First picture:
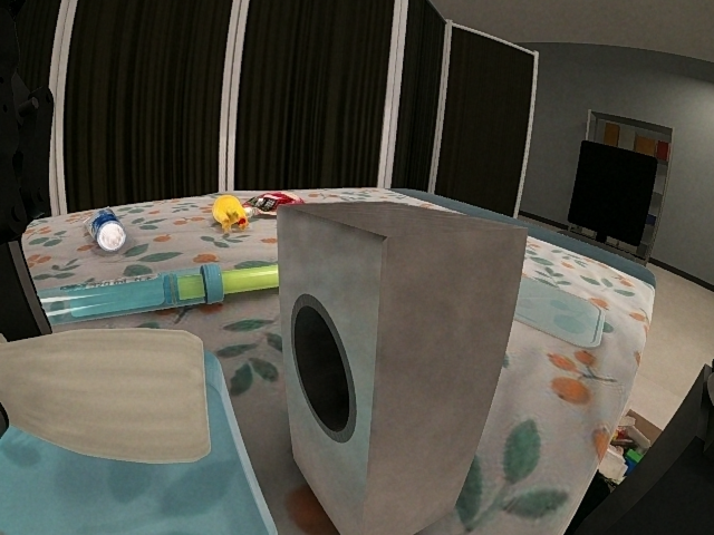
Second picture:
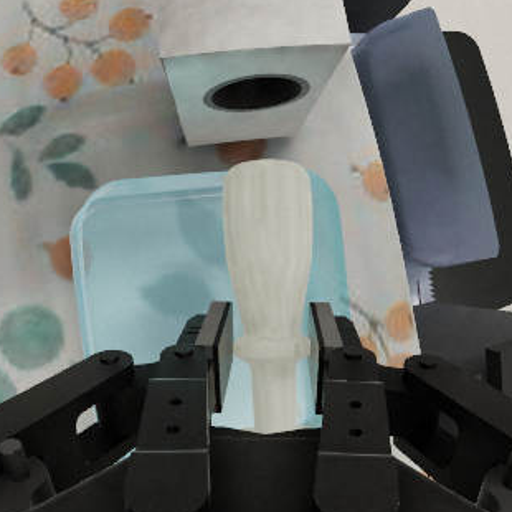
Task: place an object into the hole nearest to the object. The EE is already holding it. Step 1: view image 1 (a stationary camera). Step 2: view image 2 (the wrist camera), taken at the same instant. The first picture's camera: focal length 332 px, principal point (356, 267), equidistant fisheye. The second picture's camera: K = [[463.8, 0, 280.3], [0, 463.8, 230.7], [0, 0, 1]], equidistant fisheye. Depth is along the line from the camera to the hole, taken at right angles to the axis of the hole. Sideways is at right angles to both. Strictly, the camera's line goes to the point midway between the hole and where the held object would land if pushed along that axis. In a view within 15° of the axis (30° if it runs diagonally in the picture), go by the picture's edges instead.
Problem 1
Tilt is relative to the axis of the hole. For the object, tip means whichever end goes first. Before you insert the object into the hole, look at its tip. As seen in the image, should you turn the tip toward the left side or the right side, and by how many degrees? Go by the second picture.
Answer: The left side, 5 degrees
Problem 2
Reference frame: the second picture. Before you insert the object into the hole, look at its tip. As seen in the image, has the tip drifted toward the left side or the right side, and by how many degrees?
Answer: The right side, 5 degrees
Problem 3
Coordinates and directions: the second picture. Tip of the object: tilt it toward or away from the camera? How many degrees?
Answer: Toward, 8°
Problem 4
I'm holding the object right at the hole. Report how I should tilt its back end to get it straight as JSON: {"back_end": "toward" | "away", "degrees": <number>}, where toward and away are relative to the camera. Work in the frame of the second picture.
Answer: {"back_end": "away", "degrees": 8}
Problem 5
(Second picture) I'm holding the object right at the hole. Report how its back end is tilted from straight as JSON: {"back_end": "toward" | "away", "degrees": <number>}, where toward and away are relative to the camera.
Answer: {"back_end": "toward", "degrees": 8}
